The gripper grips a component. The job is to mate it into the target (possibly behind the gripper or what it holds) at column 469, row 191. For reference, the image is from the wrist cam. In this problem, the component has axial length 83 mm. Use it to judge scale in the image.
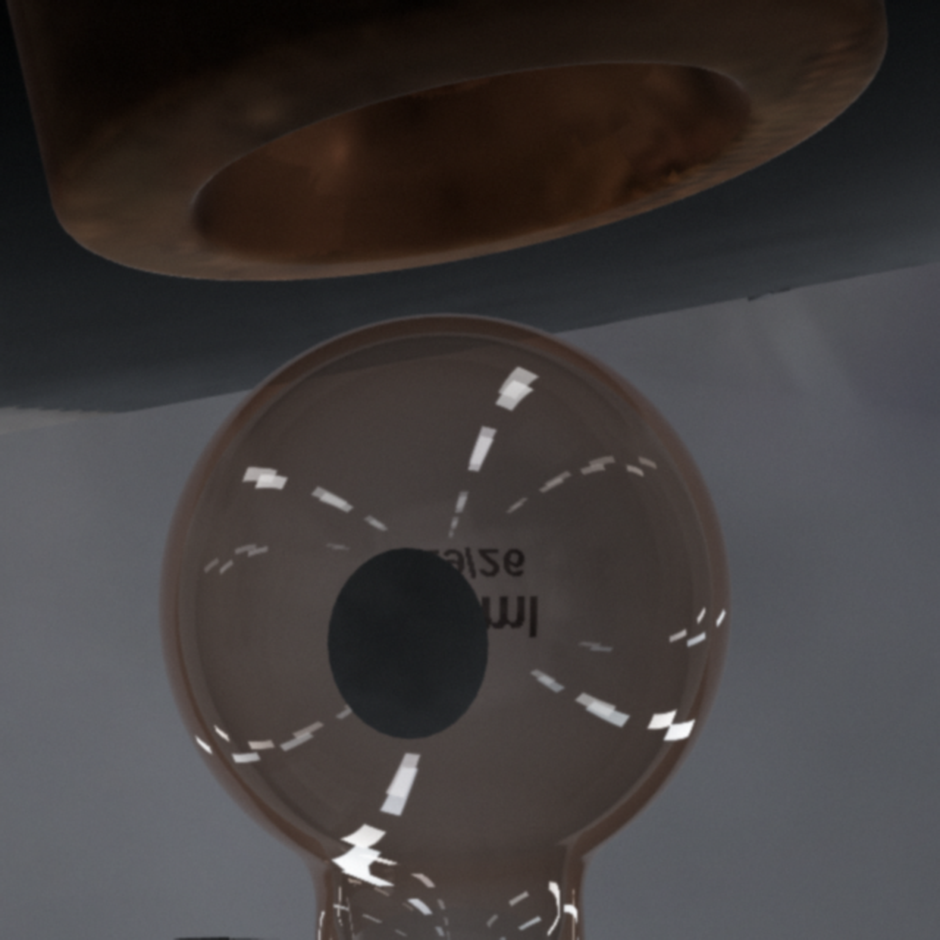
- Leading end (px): [445, 327]
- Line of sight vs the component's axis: 72°
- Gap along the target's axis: 14.1 mm
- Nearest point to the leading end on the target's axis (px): [494, 325]
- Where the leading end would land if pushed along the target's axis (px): [418, 181]
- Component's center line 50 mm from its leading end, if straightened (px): [538, 813]
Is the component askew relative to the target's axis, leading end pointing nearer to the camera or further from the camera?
Further
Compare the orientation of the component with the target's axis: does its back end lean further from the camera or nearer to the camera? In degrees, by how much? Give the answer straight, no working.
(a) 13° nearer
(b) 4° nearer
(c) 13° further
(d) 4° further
a
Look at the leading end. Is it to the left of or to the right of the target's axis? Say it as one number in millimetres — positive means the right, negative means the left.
-4.9
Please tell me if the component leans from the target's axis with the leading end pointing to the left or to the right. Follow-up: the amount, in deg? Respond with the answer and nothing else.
Right, 10°
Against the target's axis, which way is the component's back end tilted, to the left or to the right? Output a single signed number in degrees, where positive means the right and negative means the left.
-10
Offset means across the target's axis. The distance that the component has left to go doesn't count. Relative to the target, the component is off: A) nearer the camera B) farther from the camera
A
